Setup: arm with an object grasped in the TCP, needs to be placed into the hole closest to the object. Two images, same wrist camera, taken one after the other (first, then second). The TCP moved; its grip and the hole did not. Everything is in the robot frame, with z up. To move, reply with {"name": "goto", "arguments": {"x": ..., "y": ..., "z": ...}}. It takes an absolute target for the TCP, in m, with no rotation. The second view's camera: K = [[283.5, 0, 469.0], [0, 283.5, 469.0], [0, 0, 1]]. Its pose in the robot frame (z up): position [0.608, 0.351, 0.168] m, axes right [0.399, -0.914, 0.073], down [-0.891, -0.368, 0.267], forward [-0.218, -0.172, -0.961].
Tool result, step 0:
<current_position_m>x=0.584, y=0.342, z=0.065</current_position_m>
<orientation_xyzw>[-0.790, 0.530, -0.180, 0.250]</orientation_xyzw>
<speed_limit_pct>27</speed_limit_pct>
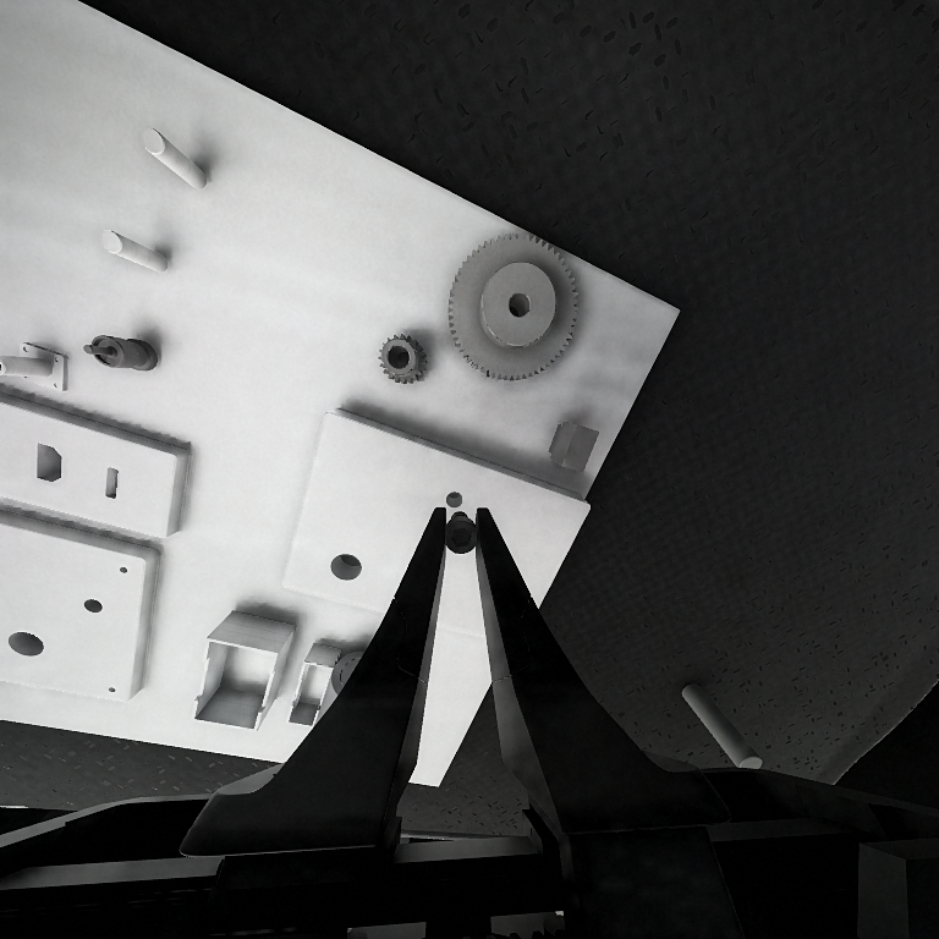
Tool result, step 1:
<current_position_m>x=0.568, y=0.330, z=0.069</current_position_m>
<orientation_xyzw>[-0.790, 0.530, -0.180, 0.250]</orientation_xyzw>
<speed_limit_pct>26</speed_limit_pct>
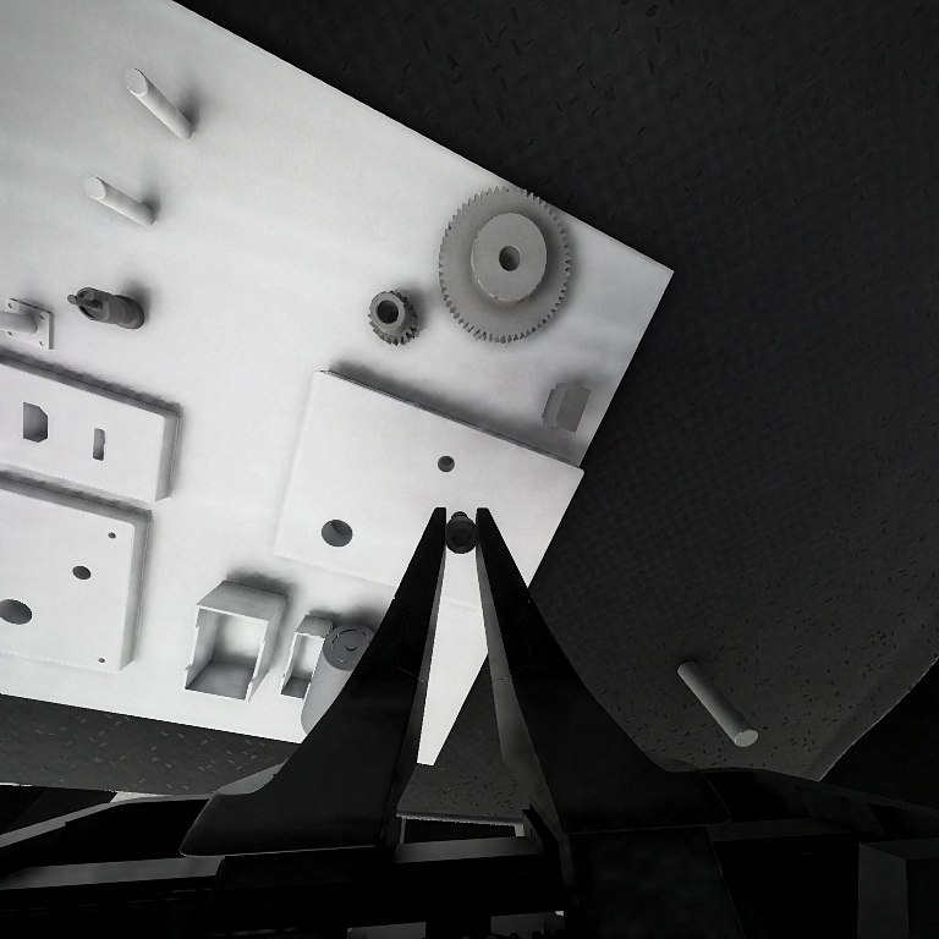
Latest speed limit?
26%

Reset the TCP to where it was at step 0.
{"name": "goto", "arguments": {"x": 0.584, "y": 0.342, "z": 0.065}}

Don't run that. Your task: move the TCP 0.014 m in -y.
{"name": "goto", "arguments": {"x": 0.568, "y": 0.316, "z": 0.069}}
